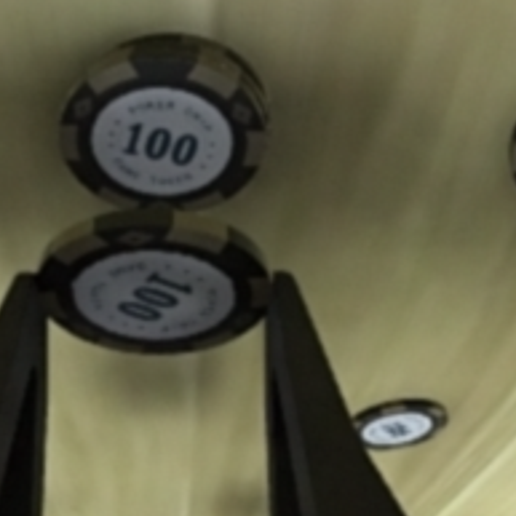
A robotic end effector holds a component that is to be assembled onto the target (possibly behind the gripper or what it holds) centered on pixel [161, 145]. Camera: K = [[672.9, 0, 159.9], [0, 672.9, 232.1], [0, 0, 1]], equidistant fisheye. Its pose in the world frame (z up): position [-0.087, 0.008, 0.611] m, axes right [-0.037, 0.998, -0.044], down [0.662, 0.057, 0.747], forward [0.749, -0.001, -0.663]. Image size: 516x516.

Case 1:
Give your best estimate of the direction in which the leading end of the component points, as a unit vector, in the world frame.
[-0.06, -0.02, -1.00]
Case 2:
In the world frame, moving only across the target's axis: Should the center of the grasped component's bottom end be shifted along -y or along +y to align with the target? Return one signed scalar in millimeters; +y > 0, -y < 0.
-0.2
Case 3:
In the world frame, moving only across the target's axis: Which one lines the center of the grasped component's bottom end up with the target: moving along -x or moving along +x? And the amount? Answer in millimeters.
-x, 6.2 mm
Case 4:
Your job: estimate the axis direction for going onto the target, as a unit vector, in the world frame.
[0.00, 0.00, -1.00]
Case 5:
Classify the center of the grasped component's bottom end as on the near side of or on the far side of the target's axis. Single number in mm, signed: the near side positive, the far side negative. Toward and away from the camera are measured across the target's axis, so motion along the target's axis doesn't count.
-6.2
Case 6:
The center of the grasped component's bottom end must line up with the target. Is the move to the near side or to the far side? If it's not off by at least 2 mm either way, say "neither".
near side
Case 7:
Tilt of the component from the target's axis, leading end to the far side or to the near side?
near side
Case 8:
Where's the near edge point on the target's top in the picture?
(166, 57)
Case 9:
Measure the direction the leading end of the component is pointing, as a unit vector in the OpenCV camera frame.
[0.02, -0.79, 0.62]
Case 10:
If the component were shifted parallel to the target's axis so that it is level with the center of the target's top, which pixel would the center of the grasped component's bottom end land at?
(161, 169)
